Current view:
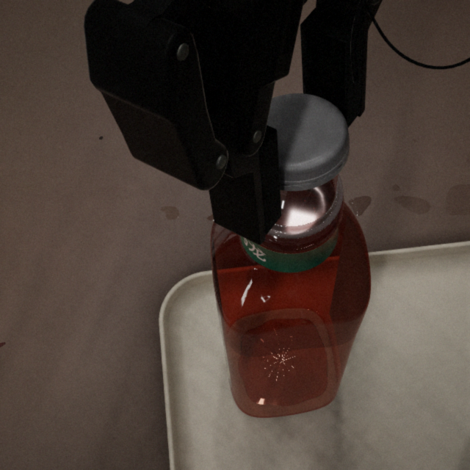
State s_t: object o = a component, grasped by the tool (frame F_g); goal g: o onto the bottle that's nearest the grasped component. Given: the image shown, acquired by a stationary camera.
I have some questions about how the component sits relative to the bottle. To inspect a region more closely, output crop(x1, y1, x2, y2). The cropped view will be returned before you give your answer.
crop(200, 70, 380, 250)
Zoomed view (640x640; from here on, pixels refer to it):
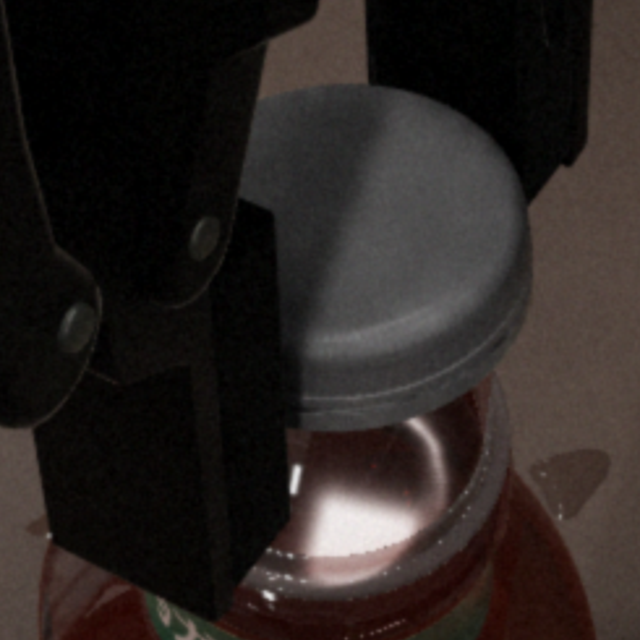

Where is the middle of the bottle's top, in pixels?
(327, 363)

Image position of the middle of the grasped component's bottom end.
(341, 285)

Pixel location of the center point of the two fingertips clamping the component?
(335, 351)

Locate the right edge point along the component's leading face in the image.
(532, 283)

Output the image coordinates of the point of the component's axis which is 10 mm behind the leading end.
(336, 220)

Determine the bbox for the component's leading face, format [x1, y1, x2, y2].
[154, 148, 532, 433]

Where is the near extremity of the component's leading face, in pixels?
(330, 433)

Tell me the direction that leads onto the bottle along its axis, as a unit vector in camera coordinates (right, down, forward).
[0.03, 0.44, 0.90]

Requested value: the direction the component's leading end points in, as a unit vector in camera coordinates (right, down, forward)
[0.11, 0.59, 0.80]

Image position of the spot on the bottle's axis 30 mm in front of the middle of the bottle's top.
(335, 209)

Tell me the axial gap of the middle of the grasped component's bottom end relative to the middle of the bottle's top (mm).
7 mm

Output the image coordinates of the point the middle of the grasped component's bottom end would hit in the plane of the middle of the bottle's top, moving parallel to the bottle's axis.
(339, 318)

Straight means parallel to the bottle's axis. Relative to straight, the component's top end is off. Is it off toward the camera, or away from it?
away

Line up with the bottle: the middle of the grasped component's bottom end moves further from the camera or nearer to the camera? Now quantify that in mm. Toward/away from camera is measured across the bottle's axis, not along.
nearer, 6 mm

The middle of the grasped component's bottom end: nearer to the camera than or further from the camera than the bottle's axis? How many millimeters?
further, 6 mm

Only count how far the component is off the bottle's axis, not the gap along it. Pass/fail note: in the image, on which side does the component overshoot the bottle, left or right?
Right

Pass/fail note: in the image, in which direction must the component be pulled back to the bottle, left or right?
Left
